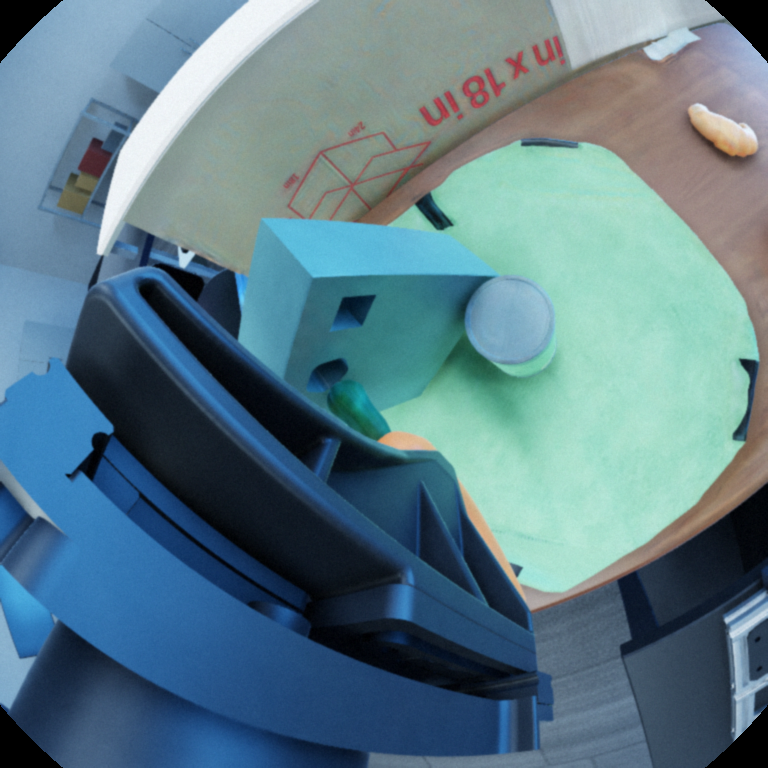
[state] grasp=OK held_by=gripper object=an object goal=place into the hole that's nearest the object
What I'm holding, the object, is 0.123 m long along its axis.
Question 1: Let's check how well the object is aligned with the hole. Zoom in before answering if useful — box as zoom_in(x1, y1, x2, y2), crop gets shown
zoom_in(300, 340, 430, 470)
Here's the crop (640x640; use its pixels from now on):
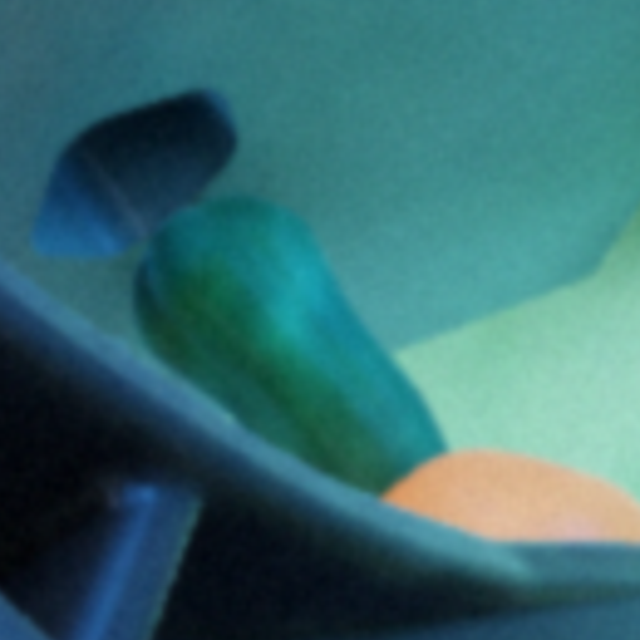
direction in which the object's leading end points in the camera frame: [-0.63, -0.72, 0.29]
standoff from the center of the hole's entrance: 3.2 mm
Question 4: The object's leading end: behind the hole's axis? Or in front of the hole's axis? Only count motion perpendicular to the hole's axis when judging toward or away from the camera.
behind
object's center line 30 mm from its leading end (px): (396, 494)
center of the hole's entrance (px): (135, 176)
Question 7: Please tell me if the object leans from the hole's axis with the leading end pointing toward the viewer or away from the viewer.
toward
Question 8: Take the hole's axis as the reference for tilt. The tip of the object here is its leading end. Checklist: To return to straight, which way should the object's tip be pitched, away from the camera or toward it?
The tip should be pitched 5.7° away from the camera.
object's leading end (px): (180, 230)
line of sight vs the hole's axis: 60.2°
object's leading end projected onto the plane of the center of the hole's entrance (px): (161, 204)
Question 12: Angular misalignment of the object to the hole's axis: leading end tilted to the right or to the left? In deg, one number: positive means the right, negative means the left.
-2.6
